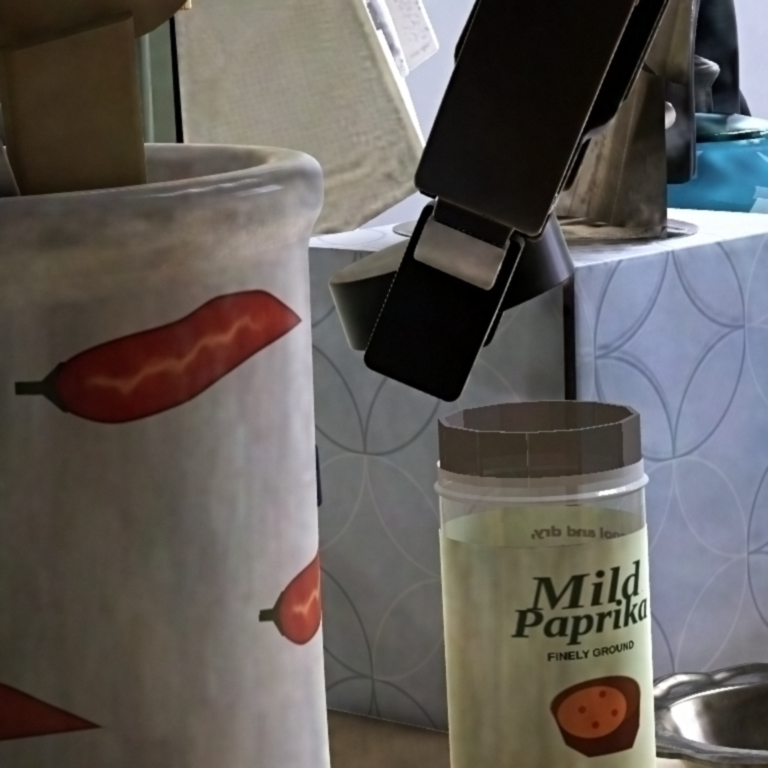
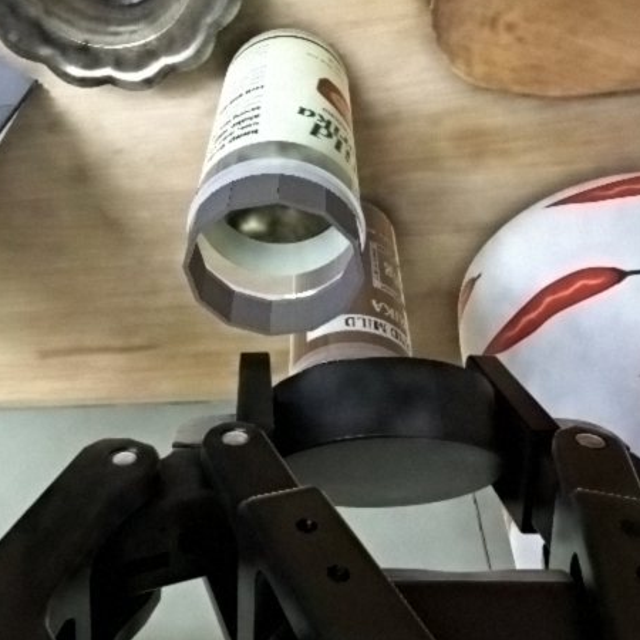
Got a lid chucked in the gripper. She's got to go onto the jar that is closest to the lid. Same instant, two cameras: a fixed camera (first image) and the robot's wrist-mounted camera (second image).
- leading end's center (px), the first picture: (462, 308)
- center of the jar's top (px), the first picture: (538, 416)
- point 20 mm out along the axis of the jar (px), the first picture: (535, 327)
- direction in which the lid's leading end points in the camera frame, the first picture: [0.33, 0.93, 0.16]
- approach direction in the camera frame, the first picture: [0.05, 0.99, 0.15]
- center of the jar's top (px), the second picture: (273, 272)
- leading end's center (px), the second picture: (375, 405)
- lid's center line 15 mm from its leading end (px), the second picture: (382, 475)
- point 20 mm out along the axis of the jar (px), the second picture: (269, 332)
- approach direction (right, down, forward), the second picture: [0.06, -0.56, 0.82]
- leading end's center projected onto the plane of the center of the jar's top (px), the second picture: (366, 315)
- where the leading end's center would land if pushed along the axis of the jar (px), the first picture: (467, 435)
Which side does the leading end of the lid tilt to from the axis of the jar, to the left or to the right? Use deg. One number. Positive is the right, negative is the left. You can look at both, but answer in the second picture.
-2
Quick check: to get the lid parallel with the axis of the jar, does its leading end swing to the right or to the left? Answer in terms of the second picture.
right
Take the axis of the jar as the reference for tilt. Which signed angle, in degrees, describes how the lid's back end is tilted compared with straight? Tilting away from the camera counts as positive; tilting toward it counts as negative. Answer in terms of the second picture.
+17°
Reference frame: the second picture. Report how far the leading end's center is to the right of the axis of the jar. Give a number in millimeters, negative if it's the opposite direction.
23.3
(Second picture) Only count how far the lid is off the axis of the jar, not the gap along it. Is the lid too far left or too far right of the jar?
right
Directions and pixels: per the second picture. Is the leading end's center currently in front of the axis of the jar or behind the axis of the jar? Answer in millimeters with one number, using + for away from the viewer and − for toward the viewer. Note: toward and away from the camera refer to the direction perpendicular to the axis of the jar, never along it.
15.0
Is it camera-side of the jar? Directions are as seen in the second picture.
No.
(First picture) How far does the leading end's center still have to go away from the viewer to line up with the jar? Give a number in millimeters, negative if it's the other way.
22.8
